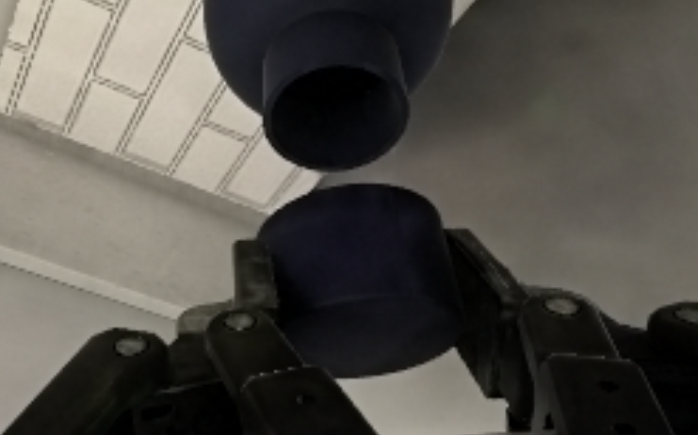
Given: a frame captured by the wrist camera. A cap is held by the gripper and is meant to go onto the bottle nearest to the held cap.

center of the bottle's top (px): x=334, y=119
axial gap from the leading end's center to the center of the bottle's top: 32 mm
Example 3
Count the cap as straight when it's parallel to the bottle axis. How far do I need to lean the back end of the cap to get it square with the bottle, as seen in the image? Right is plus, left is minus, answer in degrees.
-3°
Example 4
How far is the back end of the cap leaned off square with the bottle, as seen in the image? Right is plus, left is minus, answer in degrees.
3°
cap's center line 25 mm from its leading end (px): x=362, y=333
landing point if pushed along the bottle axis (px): x=337, y=143
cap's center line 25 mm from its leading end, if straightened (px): x=354, y=324
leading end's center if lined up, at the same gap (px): x=343, y=211
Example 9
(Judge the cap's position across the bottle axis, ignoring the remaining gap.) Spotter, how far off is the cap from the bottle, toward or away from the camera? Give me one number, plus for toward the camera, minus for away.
-8 mm
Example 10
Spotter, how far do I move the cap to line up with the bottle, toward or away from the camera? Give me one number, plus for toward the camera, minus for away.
+8 mm
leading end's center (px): x=346, y=235
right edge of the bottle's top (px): x=409, y=110
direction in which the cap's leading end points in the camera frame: [-0.04, -0.84, 0.54]
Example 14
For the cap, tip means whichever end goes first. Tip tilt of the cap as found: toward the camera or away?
As found, the tip is tilted 10° toward the camera.
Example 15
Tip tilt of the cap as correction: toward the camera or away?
As correction, the tip should be tilted 10° away from the camera.
